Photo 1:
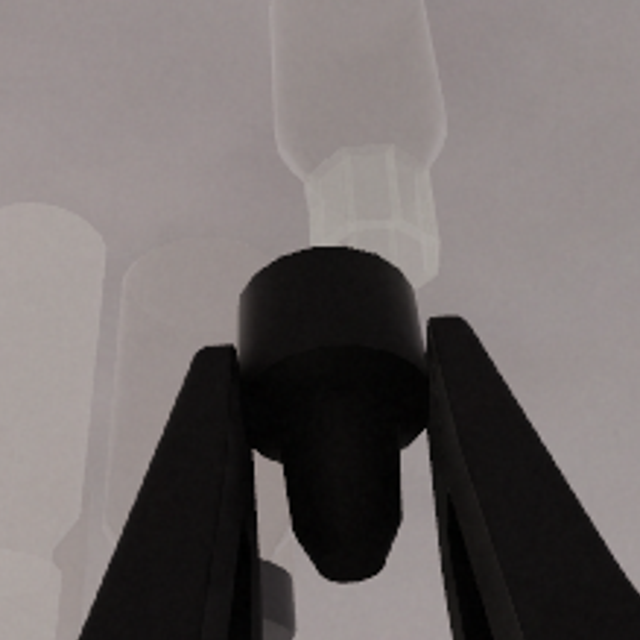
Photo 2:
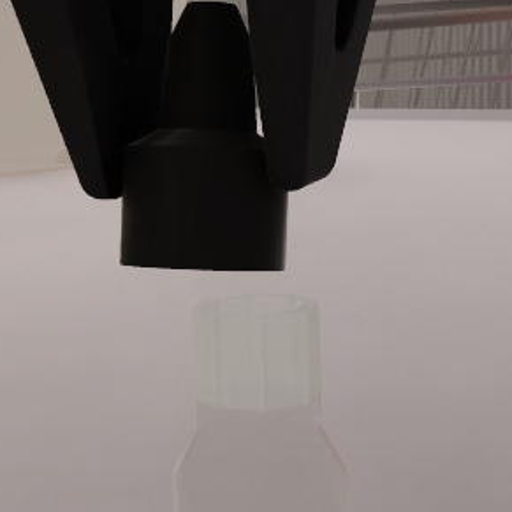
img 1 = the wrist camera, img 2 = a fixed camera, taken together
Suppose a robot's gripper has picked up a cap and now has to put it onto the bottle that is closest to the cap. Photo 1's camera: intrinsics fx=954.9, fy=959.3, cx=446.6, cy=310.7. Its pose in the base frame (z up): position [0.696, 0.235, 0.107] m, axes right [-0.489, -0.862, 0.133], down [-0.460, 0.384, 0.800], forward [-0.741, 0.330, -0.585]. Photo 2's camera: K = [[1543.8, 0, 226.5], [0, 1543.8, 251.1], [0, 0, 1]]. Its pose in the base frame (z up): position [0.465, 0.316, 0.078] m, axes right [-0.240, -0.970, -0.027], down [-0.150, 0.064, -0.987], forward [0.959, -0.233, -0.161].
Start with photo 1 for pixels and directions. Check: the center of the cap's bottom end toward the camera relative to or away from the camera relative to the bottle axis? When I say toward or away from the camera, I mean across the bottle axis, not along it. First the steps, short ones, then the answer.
Photo 1: leading end at (327,313), bottle at (375,263)
Photo 2: leading end at (202,268), bottle at (255,304)
Let g be the gap along the axis, d the offset away from photo 1's camera, and s the offset to the right in photo 1
s ≈ -5.4 mm
In photo 1 it looks 4.5 mm out along the axis: 0.78 g + 0.63 d + 0.02 s = 4.5
In photo 2 it looks 4.1 mm out along the axis: 0.98 g - 0.19 d - 0.05 s = 4.1
Solving: g = 4.3 mm, d = 2.0 mm
Final answer: away
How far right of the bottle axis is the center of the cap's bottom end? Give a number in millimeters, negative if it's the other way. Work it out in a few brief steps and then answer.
Leading end at (327,313), bottle at (375,263)
Gap along the axis ≈ 4.3 mm
Pushed straight on, it lands at (325,280)
Its miss has a component of 51.6 px left
Scale that way ≈ 9.6 px/mm
Offset = 51.6 / 9.6 = 5.4 mm
Final answer: -5.4
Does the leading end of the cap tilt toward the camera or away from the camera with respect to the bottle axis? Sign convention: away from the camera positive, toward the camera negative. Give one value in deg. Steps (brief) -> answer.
Leading end at (327,313)
20 mm back along its center line: (340,473)
If it were straight, that would be at (341,491)
The difference has a component of 15.2 px toward the camera
At about 5.1 px/mm, that's 15.2 / 5.1 = 3.0 mm
Its rear end leans asin(3.0 / 20) = 9° that way, so its leading end points away from the camera
Final answer: 9
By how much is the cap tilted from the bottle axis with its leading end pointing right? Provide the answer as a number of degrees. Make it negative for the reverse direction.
0
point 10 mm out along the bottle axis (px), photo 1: (384,342)
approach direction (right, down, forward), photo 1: [-0.13, -0.80, 0.58]
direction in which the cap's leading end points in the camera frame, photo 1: [-0.14, -0.70, 0.70]
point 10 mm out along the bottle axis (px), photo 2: (252,215)
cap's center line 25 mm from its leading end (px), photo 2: (207,42)
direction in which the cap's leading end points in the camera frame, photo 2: [-0.02, 1.00, 0.02]
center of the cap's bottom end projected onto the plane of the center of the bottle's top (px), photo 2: (203,306)
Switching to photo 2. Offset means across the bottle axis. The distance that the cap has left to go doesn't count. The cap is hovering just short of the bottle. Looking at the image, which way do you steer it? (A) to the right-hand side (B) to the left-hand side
A
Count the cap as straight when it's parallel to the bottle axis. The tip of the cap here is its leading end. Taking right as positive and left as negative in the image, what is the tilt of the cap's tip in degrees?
-3°
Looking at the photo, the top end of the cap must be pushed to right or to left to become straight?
left
